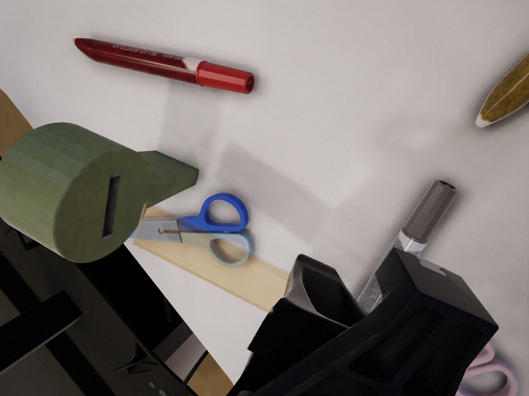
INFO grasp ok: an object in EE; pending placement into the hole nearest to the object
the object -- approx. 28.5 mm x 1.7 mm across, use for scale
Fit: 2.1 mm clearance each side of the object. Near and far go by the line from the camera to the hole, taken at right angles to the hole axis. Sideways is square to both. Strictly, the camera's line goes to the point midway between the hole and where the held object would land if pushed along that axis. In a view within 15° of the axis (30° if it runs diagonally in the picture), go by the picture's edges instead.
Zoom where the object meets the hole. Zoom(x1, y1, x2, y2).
zoom(10, 76, 330, 396)
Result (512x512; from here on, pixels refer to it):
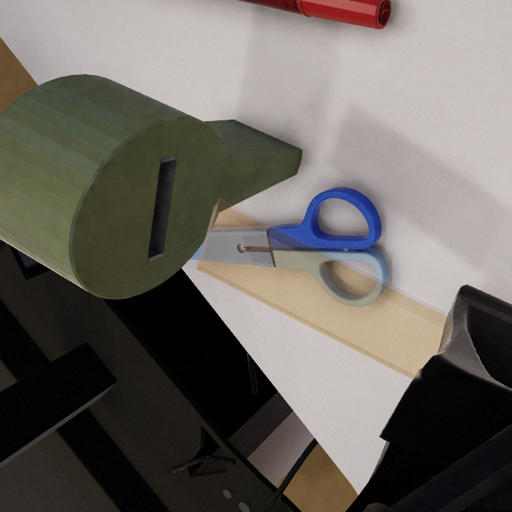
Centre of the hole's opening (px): (161, 210)
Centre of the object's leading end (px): (207, 234)
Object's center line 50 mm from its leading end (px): (345, 304)
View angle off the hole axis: 54°
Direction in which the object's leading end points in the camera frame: [-0.89, -0.45, 0.04]
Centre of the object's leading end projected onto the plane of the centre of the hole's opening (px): (184, 223)

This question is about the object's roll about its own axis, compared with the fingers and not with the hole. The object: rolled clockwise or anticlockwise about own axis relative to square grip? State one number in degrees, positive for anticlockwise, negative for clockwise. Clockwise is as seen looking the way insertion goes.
4

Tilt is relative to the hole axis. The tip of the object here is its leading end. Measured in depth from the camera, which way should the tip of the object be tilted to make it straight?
Away from the camera

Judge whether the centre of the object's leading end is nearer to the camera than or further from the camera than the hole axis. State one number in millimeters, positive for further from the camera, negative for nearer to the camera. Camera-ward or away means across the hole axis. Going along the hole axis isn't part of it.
13.4

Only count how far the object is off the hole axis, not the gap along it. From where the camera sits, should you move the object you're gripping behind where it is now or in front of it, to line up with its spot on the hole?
In front

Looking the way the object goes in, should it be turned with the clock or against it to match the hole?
With it
